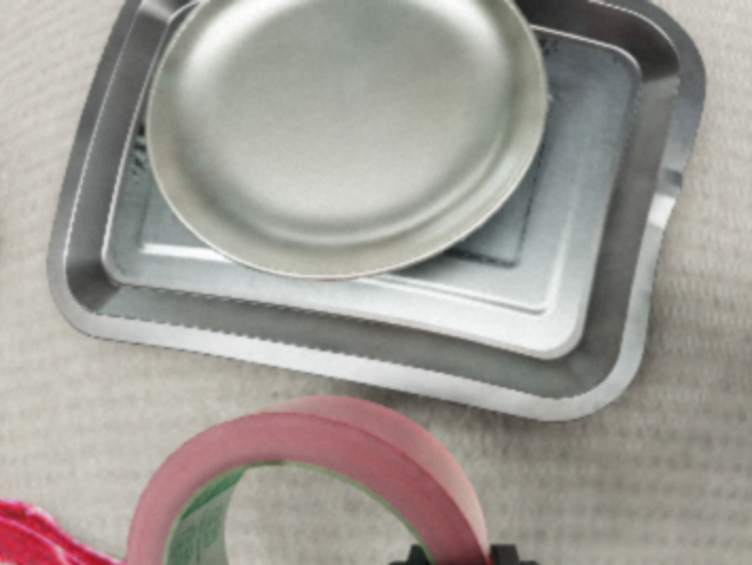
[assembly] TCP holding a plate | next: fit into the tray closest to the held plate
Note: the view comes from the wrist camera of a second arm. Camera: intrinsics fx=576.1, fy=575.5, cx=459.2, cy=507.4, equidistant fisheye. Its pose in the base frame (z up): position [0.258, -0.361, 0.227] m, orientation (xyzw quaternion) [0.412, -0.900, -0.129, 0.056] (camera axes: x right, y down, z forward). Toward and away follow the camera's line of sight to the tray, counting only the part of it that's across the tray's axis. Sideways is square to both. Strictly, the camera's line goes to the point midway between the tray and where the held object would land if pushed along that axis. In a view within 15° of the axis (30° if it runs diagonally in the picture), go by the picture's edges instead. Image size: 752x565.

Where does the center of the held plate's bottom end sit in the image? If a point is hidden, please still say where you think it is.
(343, 99)

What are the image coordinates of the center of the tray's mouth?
(346, 133)

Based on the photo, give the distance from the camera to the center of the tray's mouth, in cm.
23.3 cm

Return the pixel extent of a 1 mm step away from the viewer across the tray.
2.3

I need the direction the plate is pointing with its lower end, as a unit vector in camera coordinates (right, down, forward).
[-0.08, -0.28, 0.96]

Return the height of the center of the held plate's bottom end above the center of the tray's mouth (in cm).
1.66

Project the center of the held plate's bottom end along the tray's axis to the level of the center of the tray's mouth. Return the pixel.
(351, 116)

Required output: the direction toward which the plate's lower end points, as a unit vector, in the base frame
[0.06, 0.07, -1.00]

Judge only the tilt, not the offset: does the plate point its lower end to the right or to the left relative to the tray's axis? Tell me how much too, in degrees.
5° left

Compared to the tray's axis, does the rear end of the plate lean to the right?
Yes

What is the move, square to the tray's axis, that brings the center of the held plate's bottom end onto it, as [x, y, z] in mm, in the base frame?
[-4.4, 6.2, 0.0]

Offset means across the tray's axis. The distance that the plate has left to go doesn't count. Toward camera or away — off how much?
5.8 mm away from the camera.

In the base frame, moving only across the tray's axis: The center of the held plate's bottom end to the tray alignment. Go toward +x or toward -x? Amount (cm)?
0.44 cm -x

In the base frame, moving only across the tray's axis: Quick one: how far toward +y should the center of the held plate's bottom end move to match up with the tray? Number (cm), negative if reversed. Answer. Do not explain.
0.62

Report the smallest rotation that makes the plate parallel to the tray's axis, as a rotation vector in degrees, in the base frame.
[-4, 3, 0]

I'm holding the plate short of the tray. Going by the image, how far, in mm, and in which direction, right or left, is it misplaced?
4.8 mm, right

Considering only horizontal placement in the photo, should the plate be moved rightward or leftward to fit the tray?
It should be moved leftward.
